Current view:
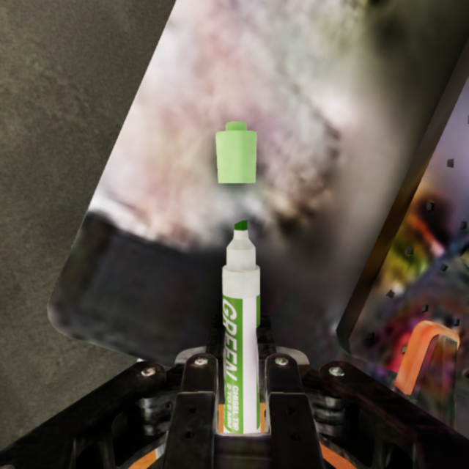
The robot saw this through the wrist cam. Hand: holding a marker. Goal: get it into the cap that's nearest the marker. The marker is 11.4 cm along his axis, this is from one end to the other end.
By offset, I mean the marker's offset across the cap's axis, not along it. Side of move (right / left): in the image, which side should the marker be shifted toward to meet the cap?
Left
